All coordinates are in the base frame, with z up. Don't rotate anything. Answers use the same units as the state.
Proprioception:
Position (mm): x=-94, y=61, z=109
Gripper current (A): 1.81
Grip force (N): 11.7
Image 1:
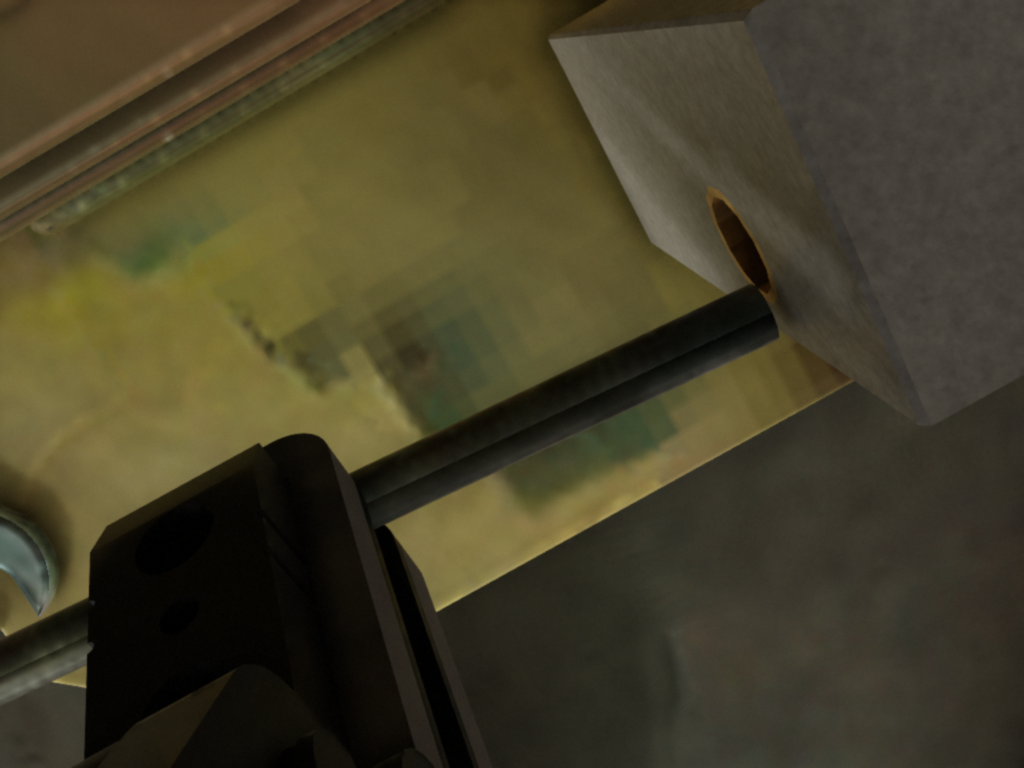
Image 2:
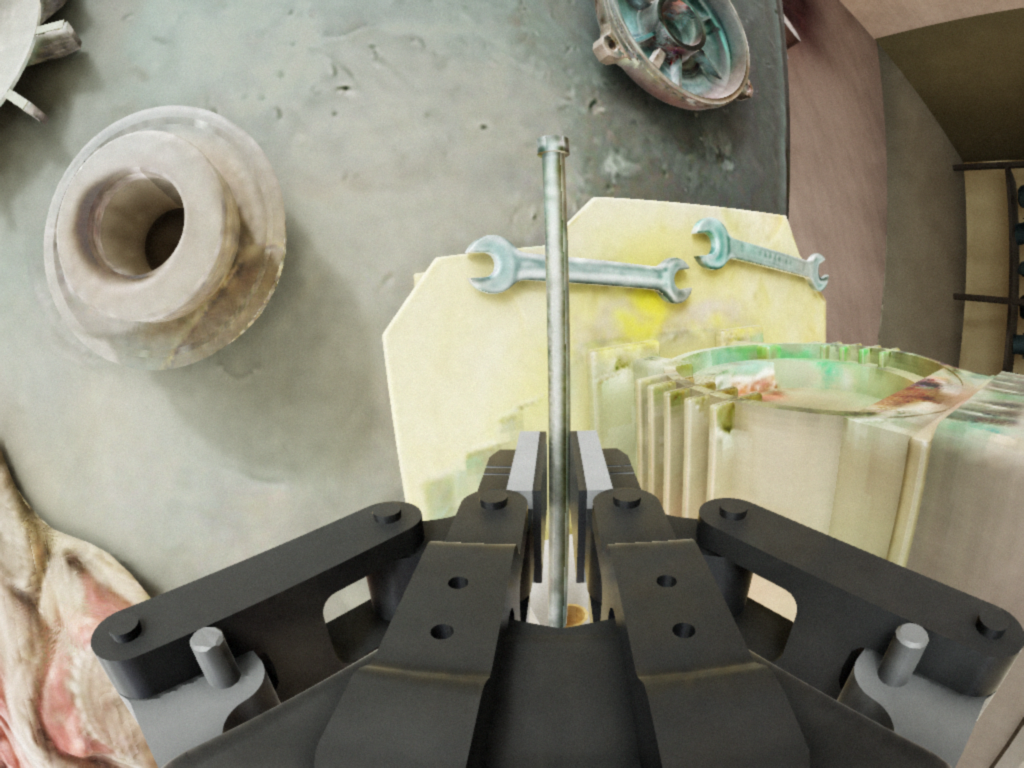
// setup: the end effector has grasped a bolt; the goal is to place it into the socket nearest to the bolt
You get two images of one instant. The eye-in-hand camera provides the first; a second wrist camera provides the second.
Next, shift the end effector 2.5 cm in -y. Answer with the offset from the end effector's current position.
x=0, y=-25, z=0
